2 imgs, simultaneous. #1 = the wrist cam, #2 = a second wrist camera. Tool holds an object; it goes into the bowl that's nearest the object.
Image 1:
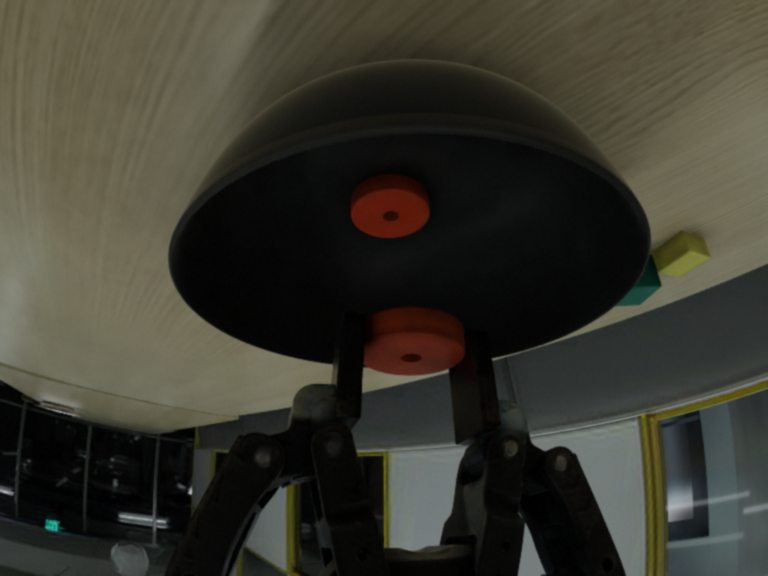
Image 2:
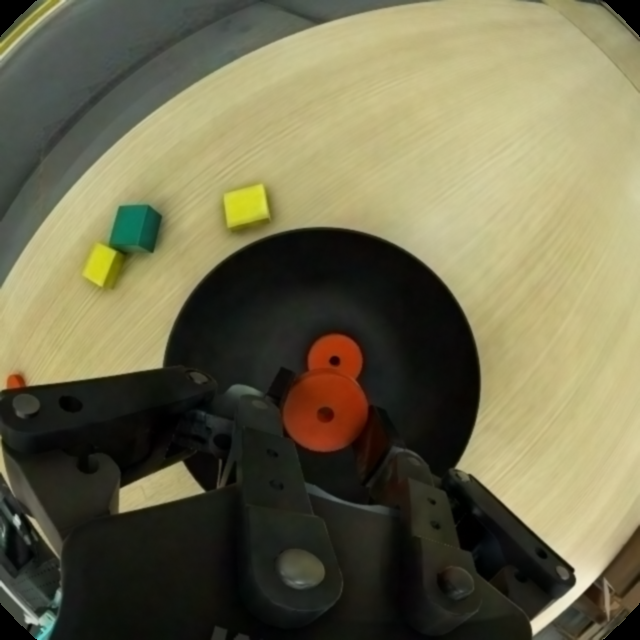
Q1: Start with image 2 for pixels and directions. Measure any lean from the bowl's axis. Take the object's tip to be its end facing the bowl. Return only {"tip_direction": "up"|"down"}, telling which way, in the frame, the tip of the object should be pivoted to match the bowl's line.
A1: {"tip_direction": "down"}
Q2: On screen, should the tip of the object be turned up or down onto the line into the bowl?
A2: down
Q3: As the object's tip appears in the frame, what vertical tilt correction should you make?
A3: Tip tilted down
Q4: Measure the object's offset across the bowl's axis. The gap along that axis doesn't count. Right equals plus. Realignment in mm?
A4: -1 mm
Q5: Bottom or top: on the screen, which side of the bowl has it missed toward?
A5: bottom
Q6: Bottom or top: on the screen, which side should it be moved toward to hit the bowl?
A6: top
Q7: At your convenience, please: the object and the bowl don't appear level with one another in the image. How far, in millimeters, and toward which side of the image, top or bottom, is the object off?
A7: Toward the bottom, 2 mm
